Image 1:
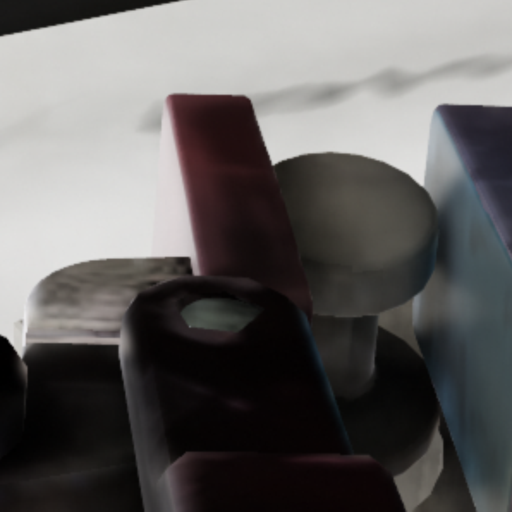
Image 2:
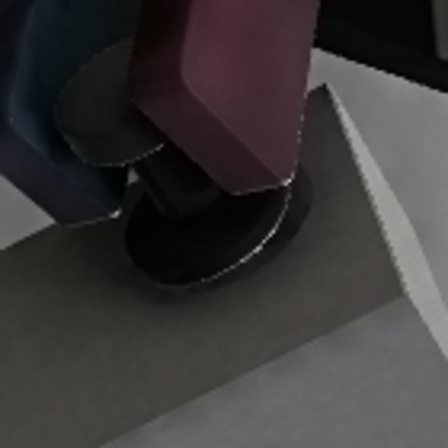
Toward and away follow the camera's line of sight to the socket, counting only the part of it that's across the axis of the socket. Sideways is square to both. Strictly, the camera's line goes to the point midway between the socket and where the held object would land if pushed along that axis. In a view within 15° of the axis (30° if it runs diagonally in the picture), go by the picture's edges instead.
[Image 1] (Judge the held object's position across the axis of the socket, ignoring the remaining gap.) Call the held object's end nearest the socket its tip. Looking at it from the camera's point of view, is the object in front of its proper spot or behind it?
behind
